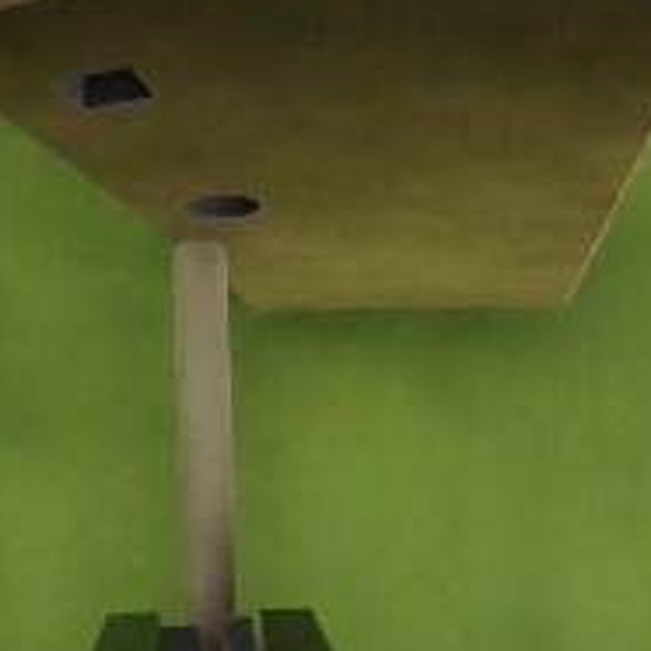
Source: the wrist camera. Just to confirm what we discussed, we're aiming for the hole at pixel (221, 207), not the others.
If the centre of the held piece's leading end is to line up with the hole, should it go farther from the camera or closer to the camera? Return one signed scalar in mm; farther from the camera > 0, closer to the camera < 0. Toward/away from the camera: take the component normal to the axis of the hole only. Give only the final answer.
-10
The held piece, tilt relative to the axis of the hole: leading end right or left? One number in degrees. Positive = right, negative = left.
0
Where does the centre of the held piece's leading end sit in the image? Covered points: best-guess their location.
(198, 244)
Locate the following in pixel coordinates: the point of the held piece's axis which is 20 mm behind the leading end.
(206, 483)
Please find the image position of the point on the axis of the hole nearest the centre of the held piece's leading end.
(221, 209)
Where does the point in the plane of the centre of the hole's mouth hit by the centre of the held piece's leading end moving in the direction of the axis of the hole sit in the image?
(198, 242)
